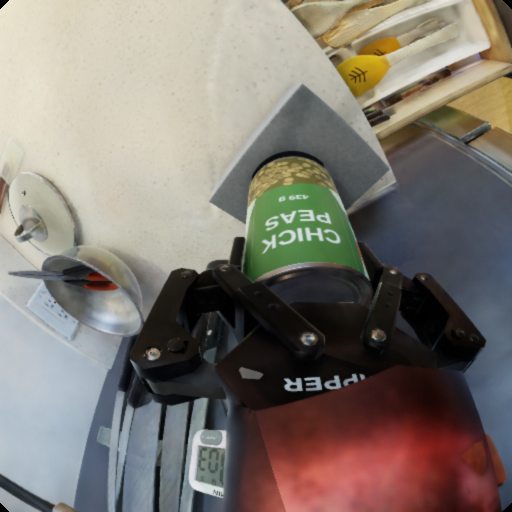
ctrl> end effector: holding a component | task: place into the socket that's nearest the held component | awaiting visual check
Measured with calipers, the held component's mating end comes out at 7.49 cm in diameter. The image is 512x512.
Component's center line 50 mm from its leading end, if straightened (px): (297, 227)
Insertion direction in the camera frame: [0.04, -0.65, 0.76]
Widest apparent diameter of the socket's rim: 84 px
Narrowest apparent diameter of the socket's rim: 75 px
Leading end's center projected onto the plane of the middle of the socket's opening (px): (291, 191)
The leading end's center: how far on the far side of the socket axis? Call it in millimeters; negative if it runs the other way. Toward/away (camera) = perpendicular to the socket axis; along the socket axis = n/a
0
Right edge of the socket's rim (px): (333, 185)
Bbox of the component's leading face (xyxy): [249, 156, 333, 227]
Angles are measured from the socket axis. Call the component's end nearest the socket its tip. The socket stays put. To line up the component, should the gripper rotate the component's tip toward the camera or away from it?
Rotate the tip 7° away from the camera.
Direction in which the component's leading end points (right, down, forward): [0.02, -0.74, 0.67]
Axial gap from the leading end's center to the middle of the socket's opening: 7 mm
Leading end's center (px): (292, 195)
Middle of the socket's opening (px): (291, 191)
